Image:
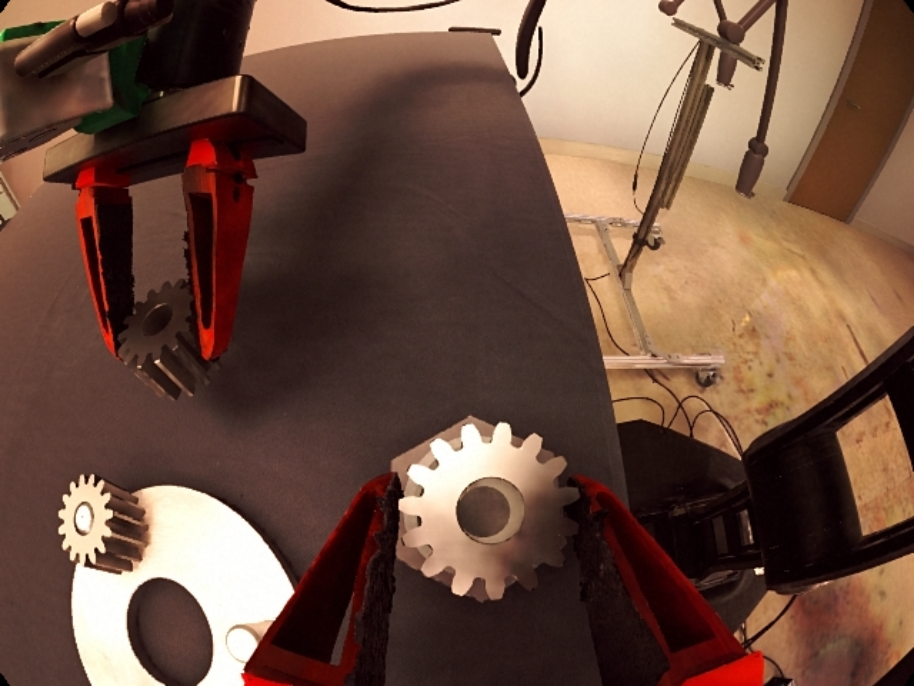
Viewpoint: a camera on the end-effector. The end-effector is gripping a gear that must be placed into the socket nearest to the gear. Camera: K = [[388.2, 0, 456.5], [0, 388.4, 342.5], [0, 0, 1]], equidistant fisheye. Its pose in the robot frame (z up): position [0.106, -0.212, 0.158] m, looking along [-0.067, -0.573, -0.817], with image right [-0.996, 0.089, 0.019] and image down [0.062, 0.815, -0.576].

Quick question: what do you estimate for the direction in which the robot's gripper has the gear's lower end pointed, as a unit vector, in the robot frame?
[-0.04, -0.17, -0.99]
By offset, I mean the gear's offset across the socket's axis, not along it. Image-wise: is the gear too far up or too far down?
Too far down
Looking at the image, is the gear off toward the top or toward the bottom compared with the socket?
It's off toward the bottom of the image.
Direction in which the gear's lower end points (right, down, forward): [0.00, 0.43, 0.90]
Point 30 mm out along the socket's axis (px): [484, 482]
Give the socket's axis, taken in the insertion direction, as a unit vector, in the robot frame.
[0.00, 0.00, -1.00]
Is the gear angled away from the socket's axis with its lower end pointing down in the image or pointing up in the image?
Up
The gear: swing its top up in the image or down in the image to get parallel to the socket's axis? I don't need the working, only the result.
Up
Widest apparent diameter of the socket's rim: 127 px
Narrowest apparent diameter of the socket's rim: 120 px
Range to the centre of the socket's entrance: 13.5 cm
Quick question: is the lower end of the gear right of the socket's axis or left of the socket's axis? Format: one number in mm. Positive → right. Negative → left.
0.6
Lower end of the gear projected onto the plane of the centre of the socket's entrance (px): [478, 522]
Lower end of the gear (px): [483, 511]
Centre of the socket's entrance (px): [476, 504]
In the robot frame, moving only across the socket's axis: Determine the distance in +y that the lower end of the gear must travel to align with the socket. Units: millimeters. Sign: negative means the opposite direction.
-6.4
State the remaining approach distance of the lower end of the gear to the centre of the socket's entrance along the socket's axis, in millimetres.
Hard to tell when looking along the axis: probably 15 to 29 mm. A side view would settle it.
